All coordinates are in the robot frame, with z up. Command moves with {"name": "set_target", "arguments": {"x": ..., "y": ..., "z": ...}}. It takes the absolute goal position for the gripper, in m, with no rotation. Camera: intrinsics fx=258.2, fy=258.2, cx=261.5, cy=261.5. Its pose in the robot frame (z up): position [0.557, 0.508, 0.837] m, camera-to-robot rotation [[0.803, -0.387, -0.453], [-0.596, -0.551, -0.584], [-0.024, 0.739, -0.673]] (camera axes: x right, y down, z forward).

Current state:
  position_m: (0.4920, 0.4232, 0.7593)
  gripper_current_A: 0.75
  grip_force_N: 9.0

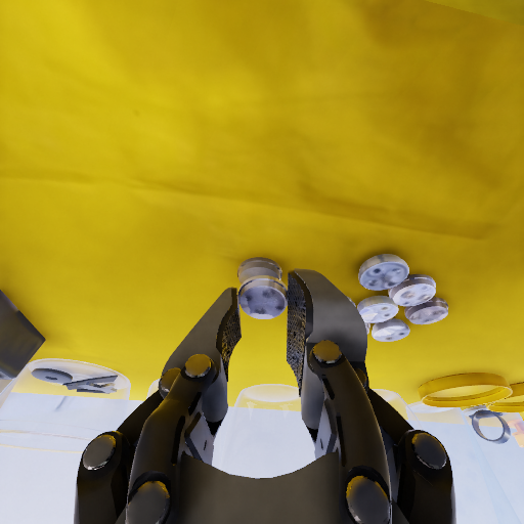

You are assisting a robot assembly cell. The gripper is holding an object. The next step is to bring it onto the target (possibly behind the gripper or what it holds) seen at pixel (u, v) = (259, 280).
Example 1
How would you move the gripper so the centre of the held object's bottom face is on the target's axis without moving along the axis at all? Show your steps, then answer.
Now at (0.4920, 0.4232, 0.7593)
Move by (-0.0060, -0.0036, 0.0000)
x: 0.4920 - 0.0060 = 0.4860
y: 0.4232 - 0.0036 = 0.4196
z: 0.7593 + 0.0000 = 0.7593
Final answer: {"name": "set_target", "arguments": {"x": 0.4860, "y": 0.4196, "z": 0.7593}}

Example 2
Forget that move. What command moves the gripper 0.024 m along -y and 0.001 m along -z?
{"name": "set_target", "arguments": {"x": 0.4920, "y": 0.3992, "z": 0.7583}}
